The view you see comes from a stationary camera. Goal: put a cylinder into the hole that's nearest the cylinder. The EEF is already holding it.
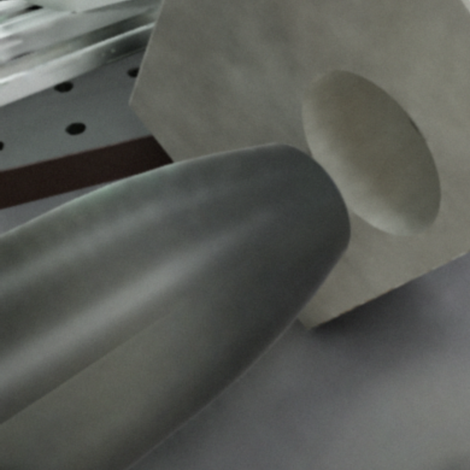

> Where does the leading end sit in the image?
(308, 198)
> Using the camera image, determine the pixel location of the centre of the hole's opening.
(367, 158)
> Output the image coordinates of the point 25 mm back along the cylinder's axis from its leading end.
(201, 267)
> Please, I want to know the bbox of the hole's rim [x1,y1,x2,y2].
[302, 70, 440, 235]
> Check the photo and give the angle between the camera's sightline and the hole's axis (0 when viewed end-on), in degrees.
56
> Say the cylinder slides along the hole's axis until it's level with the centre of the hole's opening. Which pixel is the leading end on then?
(367, 158)
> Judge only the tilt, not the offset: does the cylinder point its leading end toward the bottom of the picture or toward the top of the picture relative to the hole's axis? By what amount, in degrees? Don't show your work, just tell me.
2° down
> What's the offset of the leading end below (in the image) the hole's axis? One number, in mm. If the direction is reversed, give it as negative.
0
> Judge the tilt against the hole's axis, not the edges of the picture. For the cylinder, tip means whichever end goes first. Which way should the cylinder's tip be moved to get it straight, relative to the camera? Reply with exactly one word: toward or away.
toward
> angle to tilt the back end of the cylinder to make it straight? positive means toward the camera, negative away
-3°
